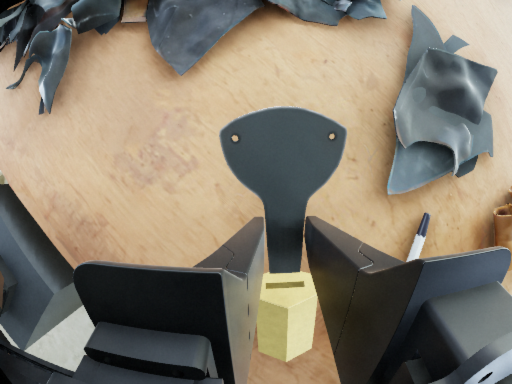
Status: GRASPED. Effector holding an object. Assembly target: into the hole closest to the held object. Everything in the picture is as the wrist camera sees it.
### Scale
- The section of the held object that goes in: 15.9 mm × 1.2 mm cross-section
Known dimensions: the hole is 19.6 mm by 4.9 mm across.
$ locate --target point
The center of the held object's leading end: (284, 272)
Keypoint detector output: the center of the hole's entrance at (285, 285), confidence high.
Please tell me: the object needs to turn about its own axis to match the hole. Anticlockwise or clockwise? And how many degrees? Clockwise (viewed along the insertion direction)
anticlockwise, 1°
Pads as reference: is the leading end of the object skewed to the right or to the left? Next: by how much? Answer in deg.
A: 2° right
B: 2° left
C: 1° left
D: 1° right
A
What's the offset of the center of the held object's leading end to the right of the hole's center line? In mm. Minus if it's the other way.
0
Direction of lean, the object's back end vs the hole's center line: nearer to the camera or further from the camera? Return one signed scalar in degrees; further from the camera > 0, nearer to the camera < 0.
-3
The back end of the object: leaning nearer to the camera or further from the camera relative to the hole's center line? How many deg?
nearer, 3°
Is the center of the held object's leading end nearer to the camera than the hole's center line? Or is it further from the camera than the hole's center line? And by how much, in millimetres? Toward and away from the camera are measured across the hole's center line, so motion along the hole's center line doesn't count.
nearer, 5 mm
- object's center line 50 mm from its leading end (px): (284, 167)
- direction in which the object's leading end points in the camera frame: [0.05, 0.94, 0.35]
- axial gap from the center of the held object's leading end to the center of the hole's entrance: 11 mm
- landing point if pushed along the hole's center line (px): (284, 290)
